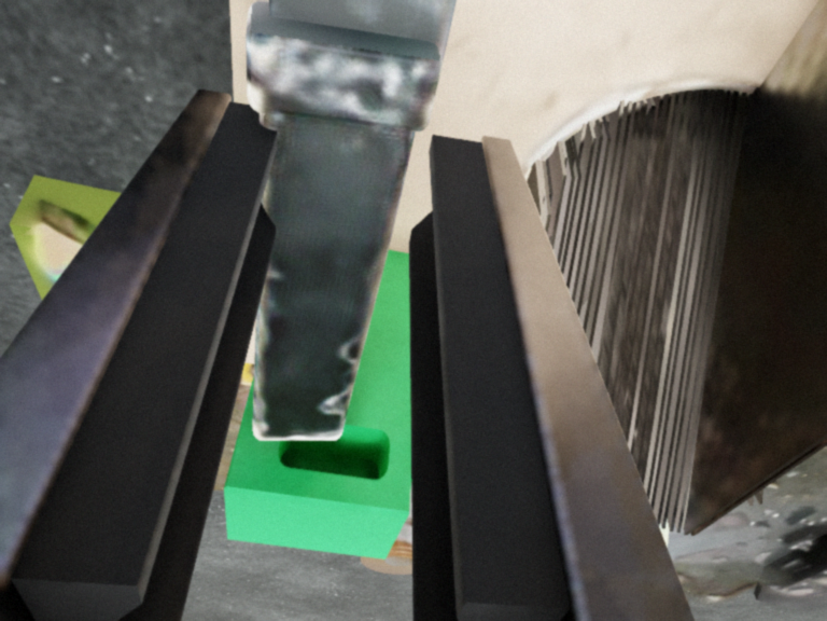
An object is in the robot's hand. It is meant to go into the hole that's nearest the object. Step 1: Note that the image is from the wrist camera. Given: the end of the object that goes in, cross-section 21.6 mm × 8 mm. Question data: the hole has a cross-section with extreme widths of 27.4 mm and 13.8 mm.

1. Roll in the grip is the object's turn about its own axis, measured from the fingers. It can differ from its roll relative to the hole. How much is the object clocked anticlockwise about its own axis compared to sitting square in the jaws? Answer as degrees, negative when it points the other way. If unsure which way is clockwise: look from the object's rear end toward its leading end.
7.0
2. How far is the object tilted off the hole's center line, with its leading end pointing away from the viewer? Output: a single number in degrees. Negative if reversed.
-1.2
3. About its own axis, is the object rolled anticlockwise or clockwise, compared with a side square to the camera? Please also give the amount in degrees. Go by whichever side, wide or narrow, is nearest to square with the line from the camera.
6.2° anticlockwise
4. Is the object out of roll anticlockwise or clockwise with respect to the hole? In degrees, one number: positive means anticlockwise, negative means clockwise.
9.7
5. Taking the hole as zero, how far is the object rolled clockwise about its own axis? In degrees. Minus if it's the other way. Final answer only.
-9.7
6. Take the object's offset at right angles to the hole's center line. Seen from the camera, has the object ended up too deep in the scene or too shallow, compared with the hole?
Too deep
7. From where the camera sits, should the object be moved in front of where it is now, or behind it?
in front
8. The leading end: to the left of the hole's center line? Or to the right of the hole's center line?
Left
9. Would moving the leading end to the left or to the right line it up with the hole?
Right
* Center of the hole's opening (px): (335, 447)
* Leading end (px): (298, 430)
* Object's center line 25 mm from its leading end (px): (305, 373)
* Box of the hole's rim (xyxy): [278, 417, 389, 479]
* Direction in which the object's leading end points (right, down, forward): [-0.20, 0.64, 0.75]
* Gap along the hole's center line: 2 mm
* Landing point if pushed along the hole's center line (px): (297, 435)
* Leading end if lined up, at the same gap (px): (336, 443)
